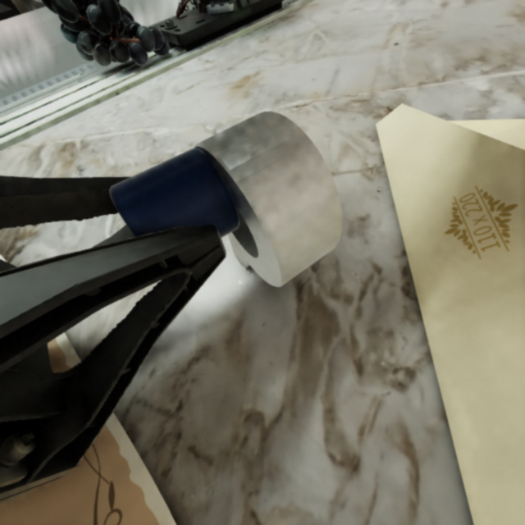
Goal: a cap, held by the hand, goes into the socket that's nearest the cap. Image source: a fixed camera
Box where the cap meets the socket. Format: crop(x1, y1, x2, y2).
crop(60, 0, 360, 300)
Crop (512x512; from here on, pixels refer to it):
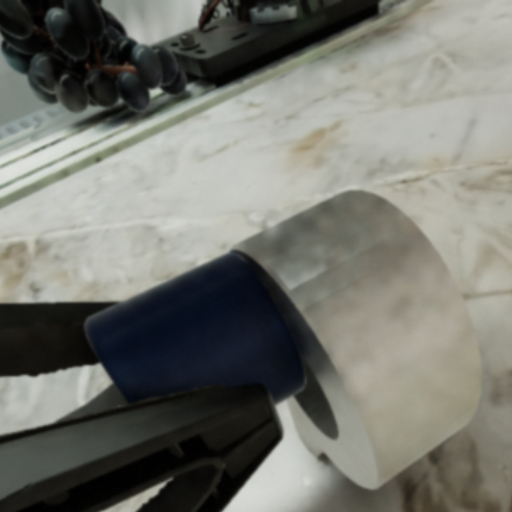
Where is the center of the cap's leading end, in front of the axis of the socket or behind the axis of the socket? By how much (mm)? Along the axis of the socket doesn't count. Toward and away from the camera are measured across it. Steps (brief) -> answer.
Leading end at (266, 326), socket at (299, 382)
Gap along the axis ≈ 0.9 mm
Pushed straight in, it lands at (271, 324)
Its miss has a component of 5.1 px toward the viewer
Scale that way ≈ 1.11 px/mm
Offset = 5.1 / 1.11 = 4.6 mm
Final answer: in front, 4.6 mm
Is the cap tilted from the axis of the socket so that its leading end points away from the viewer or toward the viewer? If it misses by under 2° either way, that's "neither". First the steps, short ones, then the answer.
If it were straight, the cap would be seen about 78° from end-on
It's seen about 77° from end-on
Its tail end leans 78 - 77 = 1° toward the viewer, so its leading end points away from the viewer
Final answer: neither
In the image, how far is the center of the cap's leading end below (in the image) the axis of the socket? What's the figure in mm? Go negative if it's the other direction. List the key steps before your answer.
Leading end at (266, 326), socket at (299, 382)
Gap along the axis ≈ 0.9 mm
Pushed straight in, it lands at (271, 324)
Its miss has a component of 64.3 px toward the top of the picture
Scale that way ≈ 5.42 px/mm
Offset = 64.3 / 5.42 = 11.9 mm
Final answer: -11.9
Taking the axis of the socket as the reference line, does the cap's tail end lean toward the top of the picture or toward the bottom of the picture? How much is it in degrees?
up, 1°
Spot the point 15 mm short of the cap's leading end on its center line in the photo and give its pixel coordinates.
(191, 365)
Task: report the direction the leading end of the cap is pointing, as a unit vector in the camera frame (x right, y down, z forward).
[0.81, -0.53, 0.24]
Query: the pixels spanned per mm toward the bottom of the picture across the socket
5.1
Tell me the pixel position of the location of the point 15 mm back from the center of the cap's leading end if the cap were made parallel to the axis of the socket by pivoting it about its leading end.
(192, 367)
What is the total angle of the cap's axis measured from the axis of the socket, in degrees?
2°
